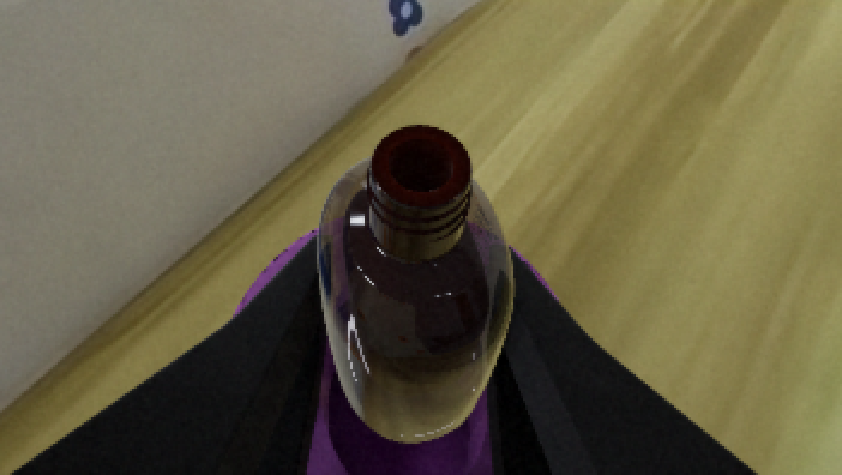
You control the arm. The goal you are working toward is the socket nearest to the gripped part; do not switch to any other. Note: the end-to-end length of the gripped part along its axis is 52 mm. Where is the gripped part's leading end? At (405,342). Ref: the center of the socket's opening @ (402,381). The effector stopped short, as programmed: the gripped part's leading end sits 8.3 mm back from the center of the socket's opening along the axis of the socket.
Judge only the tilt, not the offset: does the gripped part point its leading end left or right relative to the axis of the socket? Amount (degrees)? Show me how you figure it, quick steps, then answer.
Leading end at (405,342)
50 mm back along its center line: (420,174)
If it were straight, that would be at (422,217)
The difference has a component of 1.2 px left
At about 8.44 px/mm, that's 1.2 / 8.44 = 0.1 mm
Its tail end leans asin(0.1 / 50) = 0° that way
Final answer: 0°
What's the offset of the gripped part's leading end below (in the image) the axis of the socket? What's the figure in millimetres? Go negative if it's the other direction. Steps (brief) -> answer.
Leading end at (405,342), socket at (402,381)
Gap along the axis ≈ 8.3 mm
Pushed straight in, it lands at (404,356)
Its miss has a component of 25.1 px toward the top of the picture
Scale that way ≈ 5.98 px/mm
Offset = 25.1 / 5.98 = 4.2 mm
Final answer: -4.2
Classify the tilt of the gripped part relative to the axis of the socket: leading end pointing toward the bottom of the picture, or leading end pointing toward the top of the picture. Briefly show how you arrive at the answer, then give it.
Leading end at (405,342)
50 mm back along its center line: (420,174)
If it were straight, that would be at (422,217)
The difference has a component of 43.5 px toward the top of the picture
At about 7.75 px/mm, that's 43.5 / 7.75 = 5.6 mm
Its tail end leans asin(5.6 / 50) = 6° that way, so its leading end points toward the bottom of the picture
Final answer: down
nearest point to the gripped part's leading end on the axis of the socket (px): (403,369)
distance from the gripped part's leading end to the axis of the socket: 4.2 mm
